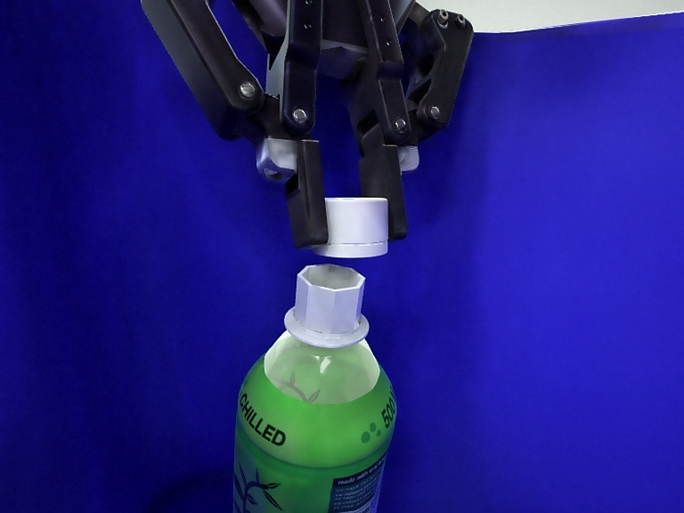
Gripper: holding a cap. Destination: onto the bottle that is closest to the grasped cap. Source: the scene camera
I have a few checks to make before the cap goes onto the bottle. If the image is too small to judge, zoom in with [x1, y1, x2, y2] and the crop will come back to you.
[260, 170, 420, 330]
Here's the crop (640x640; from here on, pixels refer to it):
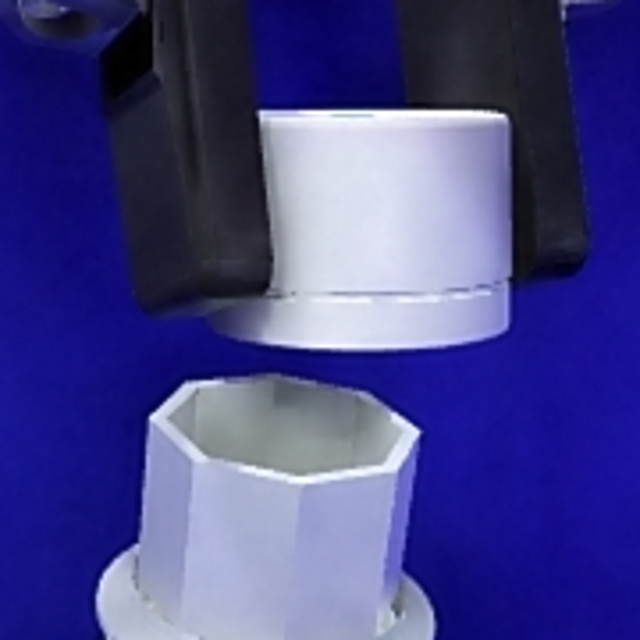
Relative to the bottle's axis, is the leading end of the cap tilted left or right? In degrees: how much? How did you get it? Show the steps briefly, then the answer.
Leading end at x=358, y=325
20 mm back along its center line: x=358, y=121
If it were straight, that would be at x=382, y=127
The difference has a component of 24.0 px left
At about 10.43 px/mm, that's 24.0 / 10.43 = 2.3 mm
Its tail end leans asin(2.3 / 20) = 7° that way, so its leading end points right
Answer: right, 7 degrees
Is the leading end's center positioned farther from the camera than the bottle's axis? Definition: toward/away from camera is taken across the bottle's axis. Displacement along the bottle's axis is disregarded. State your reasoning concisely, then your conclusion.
Leading end at x=358, y=325, bottle at x=287, y=424
Gap along the axis ≈ 5.3 mm
Pushed straight on, it lands at x=352, y=374
Its miss has a component of 57.2 px farther from the camera
Scale that way ≈ 3.92 px/mm
Offset = 57.2 / 3.92 = 14.6 mm
Answer: yes
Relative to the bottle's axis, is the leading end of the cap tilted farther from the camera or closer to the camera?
closer
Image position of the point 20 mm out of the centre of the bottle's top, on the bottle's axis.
x=310, y=214
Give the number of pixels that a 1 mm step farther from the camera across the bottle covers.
4.3
